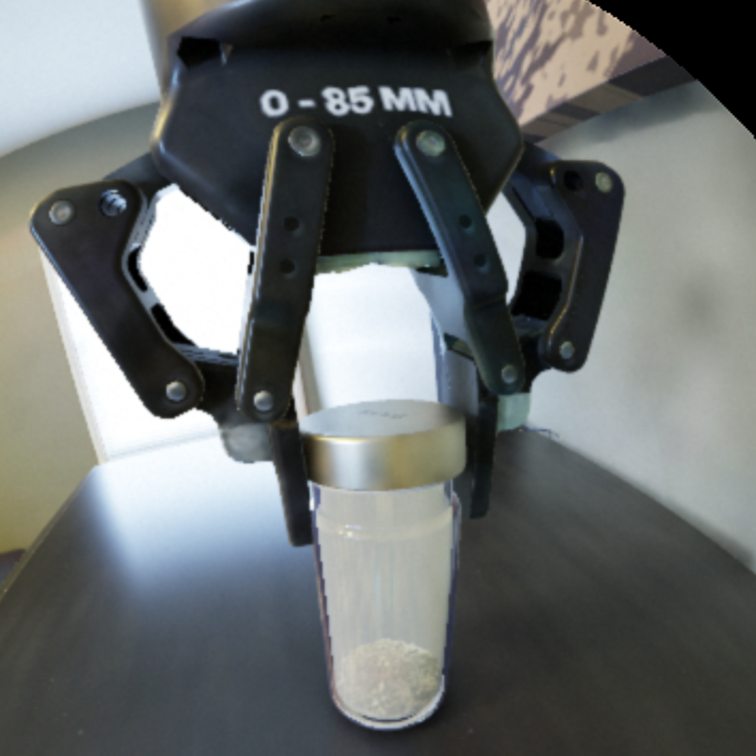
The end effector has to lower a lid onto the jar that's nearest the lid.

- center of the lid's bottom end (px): (384,463)
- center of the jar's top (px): (383,497)
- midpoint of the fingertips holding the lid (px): (384,523)
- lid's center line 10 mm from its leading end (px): (380,428)
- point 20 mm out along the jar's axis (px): (377,428)
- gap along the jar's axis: 1.01 cm
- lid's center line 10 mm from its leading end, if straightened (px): (381,428)
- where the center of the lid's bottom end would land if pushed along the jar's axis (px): (386,497)
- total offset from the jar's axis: 0.12 cm
